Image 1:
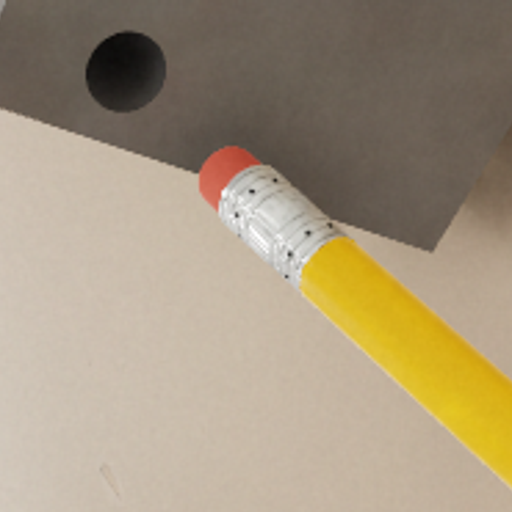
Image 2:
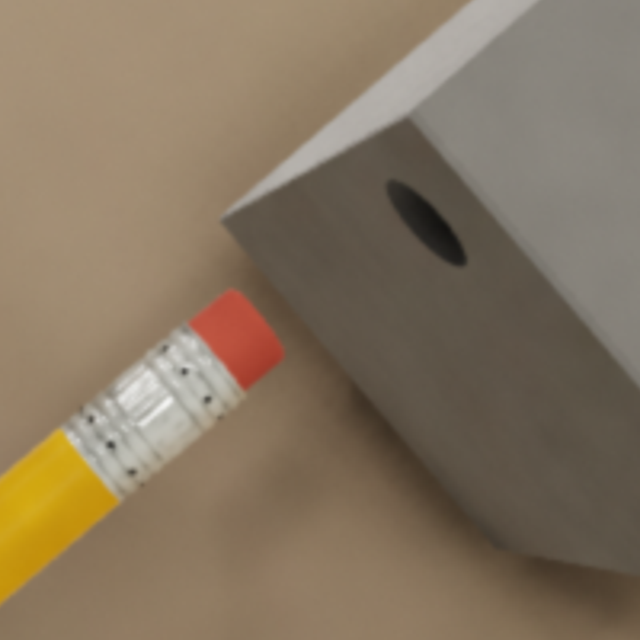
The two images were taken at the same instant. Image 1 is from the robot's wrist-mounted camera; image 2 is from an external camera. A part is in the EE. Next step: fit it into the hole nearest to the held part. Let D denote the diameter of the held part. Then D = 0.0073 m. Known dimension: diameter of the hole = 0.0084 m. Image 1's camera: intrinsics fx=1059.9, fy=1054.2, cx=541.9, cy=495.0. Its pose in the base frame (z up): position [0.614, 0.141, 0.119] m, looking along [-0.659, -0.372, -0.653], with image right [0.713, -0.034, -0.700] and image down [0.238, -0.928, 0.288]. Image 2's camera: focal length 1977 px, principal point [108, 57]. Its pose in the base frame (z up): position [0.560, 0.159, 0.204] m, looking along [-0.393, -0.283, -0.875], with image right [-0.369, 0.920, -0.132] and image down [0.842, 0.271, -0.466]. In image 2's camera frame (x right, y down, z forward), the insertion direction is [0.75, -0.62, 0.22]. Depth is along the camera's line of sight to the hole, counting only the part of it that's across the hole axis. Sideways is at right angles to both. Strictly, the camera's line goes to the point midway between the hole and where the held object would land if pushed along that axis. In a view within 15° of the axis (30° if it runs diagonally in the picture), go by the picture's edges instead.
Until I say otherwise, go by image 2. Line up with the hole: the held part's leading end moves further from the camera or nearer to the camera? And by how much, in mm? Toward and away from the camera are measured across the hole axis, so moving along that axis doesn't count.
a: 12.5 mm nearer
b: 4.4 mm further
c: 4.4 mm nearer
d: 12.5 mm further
c
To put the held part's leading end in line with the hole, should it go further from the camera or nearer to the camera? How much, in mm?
4.4 mm nearer
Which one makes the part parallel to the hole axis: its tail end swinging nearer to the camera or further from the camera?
Nearer
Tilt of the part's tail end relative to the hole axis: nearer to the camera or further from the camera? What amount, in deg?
7° further
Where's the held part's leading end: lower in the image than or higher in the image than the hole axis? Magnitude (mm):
2.7 mm higher
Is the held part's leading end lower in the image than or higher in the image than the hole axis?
Higher
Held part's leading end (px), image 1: [222, 172]
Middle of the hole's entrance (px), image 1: [127, 72]
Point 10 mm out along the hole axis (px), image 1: [177, 121]
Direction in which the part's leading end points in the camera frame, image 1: [-0.70, -0.65, 0.30]
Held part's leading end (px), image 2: [261, 319]
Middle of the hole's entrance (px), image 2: [425, 223]
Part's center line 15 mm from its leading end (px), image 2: [107, 448]
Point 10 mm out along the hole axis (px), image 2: [327, 310]
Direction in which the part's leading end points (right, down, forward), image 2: [0.77, -0.63, 0.10]
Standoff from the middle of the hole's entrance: 13.3 mm
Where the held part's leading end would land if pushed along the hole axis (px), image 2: [389, 206]
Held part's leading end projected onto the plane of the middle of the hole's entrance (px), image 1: [156, 107]
